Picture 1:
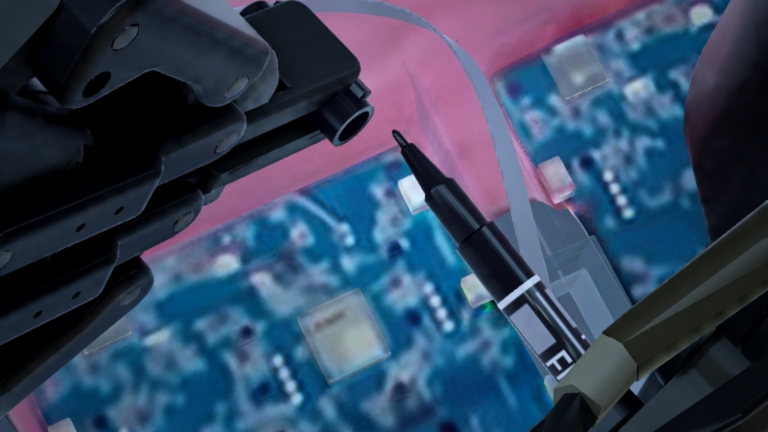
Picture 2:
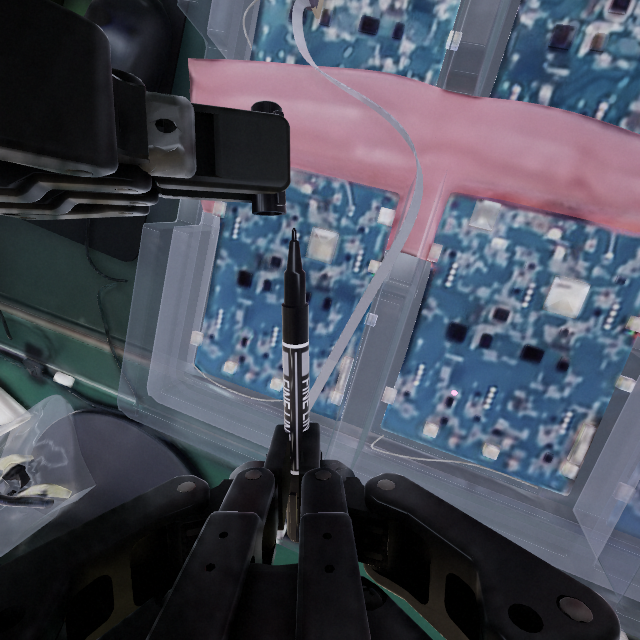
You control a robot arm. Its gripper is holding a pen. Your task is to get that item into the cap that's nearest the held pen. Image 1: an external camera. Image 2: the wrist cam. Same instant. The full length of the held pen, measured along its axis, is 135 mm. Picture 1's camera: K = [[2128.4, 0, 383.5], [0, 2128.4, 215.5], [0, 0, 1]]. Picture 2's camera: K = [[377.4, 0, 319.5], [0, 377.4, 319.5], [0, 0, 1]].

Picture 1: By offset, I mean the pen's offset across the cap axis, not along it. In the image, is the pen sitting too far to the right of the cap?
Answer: Yes

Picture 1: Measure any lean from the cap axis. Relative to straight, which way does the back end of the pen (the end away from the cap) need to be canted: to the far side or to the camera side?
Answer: Camera side

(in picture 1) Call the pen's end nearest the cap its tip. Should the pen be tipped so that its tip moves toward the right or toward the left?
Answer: Its tip should move toward the left.

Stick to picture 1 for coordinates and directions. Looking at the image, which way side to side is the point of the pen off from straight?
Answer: Right

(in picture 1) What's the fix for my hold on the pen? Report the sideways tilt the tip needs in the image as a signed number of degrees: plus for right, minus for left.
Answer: -6°

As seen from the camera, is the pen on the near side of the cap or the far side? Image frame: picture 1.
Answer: far

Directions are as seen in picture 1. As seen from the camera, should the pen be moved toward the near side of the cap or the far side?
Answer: near
